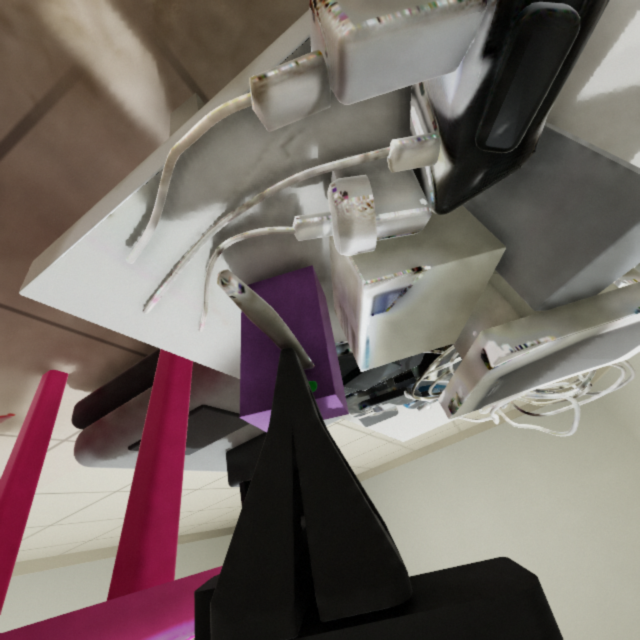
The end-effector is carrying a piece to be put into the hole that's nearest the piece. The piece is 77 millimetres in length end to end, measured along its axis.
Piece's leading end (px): [307, 367]
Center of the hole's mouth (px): [305, 387]
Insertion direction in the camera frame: [0.26, 0.53, 0.81]
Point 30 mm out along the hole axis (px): [282, 361]
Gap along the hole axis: 0.2 mm
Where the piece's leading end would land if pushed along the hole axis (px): [307, 367]
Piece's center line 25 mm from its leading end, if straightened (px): [289, 344]
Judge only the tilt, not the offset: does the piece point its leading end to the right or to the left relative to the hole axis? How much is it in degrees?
Right, 0.1°
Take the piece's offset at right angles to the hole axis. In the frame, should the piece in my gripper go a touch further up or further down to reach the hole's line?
down
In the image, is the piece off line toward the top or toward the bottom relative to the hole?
Toward the top
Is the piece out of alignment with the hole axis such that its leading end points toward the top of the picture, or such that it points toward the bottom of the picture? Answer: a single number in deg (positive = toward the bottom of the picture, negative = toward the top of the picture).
-4.0
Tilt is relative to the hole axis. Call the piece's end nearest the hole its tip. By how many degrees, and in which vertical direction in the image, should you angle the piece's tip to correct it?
4.0° down
